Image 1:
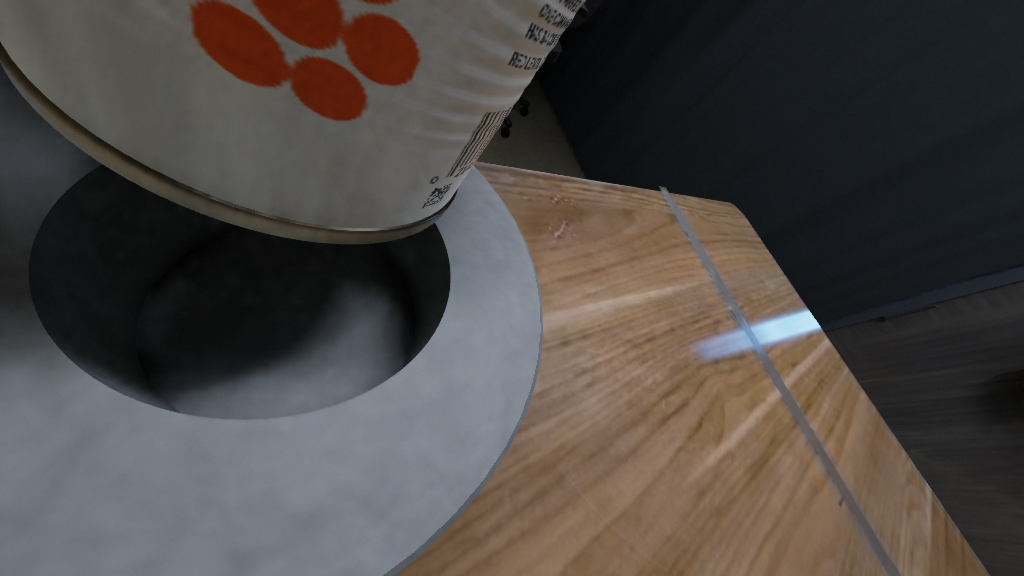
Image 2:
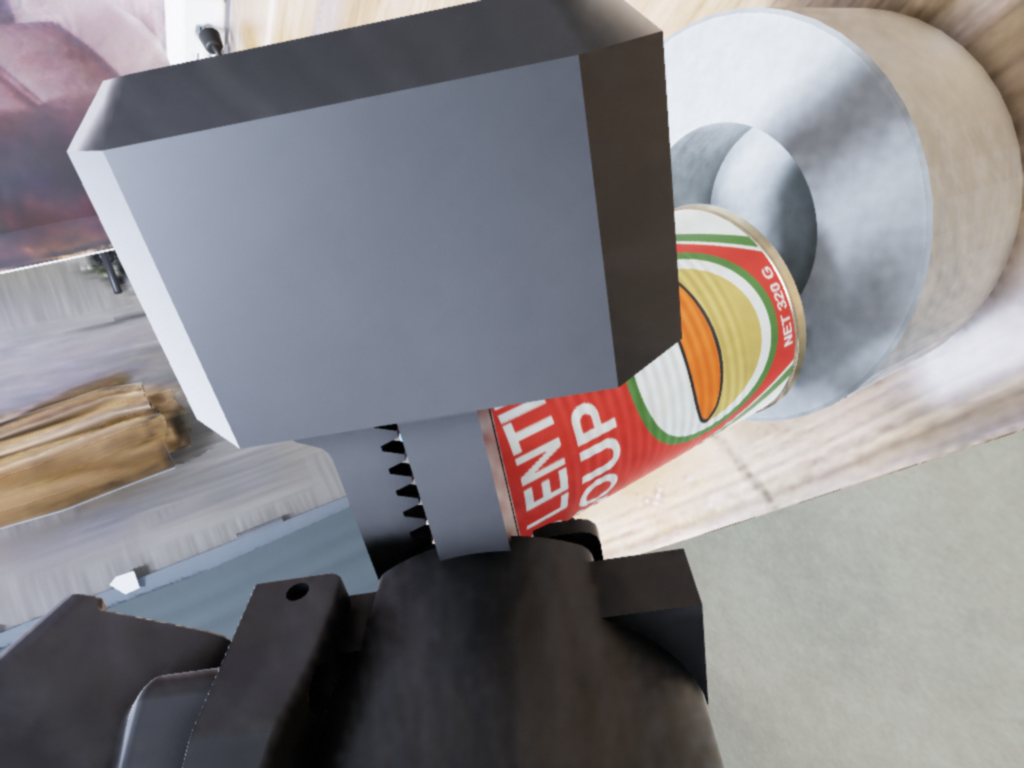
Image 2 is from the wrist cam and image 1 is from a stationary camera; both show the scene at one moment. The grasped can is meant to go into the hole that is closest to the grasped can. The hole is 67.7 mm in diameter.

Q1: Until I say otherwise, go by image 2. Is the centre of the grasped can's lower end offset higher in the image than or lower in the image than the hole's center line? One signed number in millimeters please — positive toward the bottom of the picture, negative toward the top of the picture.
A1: 23

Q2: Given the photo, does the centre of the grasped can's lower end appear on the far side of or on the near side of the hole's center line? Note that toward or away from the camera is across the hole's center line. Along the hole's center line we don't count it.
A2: Near side

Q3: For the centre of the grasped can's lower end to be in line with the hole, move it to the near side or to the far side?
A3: Far side

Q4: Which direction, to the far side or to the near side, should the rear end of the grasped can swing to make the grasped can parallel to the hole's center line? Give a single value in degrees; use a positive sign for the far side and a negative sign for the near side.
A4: -7

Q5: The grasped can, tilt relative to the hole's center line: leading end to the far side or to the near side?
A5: Near side
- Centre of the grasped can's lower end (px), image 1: [306, 110]
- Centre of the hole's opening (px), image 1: [300, 250]
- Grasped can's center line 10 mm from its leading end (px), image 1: [315, 63]
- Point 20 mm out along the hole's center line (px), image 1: [297, 187]
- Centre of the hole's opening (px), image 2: [719, 233]
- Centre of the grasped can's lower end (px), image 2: [712, 311]
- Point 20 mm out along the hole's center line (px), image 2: [677, 244]
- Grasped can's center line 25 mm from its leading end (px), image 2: [651, 340]
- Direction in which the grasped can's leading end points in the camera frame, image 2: [0.84, -0.38, 0.40]
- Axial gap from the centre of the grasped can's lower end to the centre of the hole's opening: 17 mm
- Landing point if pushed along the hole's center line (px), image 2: [747, 299]
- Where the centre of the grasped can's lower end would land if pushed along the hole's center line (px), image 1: [307, 170]

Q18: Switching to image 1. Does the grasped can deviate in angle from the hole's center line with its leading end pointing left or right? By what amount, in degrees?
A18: 8° left

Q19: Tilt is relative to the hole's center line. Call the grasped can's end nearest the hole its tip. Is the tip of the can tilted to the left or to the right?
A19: The tip is tilted to the left.
